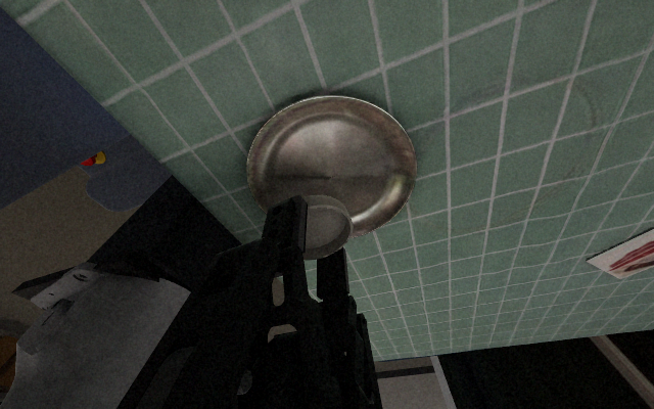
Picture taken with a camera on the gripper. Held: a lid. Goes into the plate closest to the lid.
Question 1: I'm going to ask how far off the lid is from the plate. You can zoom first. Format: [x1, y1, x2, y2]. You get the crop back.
[170, 30, 490, 350]
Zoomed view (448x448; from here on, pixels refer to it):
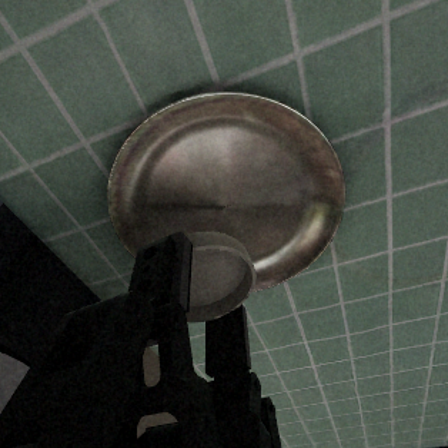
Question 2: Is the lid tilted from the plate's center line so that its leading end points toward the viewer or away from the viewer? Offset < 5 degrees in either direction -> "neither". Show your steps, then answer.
If it were straight, the lid would be seen about 45° from end-on
It's seen about 45° from end-on
Its rear end leans 45 - 45 = 0°
Answer: neither
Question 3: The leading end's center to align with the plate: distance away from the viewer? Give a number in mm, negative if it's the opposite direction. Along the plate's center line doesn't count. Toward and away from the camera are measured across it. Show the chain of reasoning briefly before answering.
Leading end at [200, 272], plate at [224, 219]
Gap along the axis ≈ 38.2 mm
Pushed straight in, it lands at [202, 227]
Its miss has a component of 8.8 px away from the viewer
Scale that way ≈ 1.34 px/mm
Offset = 8.8 / 1.34 = 6.6 mm
Answer: -6.6
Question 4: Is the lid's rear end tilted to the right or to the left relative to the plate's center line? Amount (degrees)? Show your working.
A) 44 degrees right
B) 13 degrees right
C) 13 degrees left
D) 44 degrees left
Leading end at [200, 272]
10 mm back along its center line: [204, 286]
If it were straight, that would be at [199, 286]
The difference has a component of 4.5 px to the right
At about 2.03 px/mm, that's 4.5 / 2.03 = 2.2 mm
Its rear end leans asin(2.2 / 10) = 13° that way, so its leading end points to the left
Answer: B
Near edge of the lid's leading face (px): [199, 231]
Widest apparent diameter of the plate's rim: 228 px
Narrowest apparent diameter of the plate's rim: 194 px
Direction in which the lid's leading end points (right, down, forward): [-0.23, -0.62, 0.75]
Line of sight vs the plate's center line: 35 degrees
